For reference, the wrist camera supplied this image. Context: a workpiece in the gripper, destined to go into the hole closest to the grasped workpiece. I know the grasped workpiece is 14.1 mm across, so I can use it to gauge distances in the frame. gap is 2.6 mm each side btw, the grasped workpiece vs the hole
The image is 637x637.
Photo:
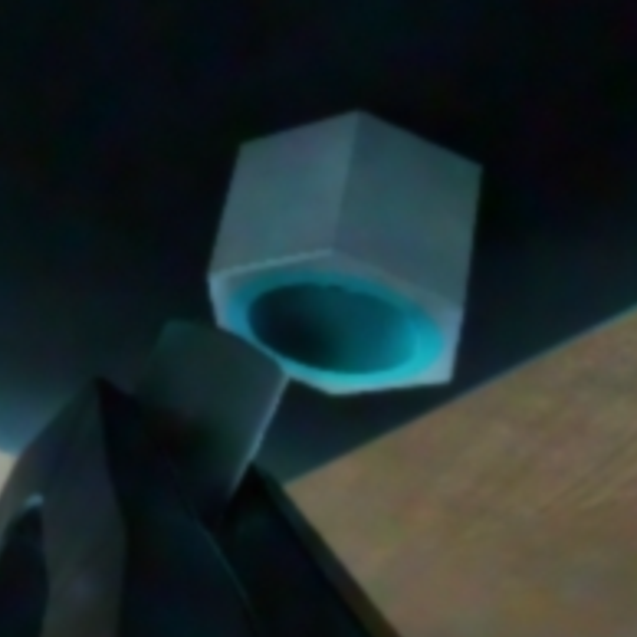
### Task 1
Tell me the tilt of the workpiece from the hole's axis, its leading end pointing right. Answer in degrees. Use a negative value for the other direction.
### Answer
12

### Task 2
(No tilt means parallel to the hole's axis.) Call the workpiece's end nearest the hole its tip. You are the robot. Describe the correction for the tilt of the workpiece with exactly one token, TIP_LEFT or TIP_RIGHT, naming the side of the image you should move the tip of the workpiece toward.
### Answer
TIP_LEFT

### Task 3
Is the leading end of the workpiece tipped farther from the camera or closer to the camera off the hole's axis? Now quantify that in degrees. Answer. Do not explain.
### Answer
14° closer

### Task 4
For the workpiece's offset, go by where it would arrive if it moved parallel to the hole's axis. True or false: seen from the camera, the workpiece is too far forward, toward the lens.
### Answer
True

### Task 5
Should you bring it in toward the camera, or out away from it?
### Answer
Out away from it
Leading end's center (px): [229, 346]
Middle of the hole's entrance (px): [332, 331]
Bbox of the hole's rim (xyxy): [247, 283, 420, 374]
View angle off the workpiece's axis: 77°
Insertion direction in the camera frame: [0.23, -0.84, 0.48]
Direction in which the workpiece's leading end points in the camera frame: [0.43, -0.87, 0.23]
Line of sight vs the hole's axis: 60°

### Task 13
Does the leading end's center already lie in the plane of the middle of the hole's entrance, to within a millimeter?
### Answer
No
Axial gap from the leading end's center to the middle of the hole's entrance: 6.6 mm
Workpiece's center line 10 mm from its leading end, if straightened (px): [208, 431]
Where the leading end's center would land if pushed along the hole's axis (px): [241, 294]
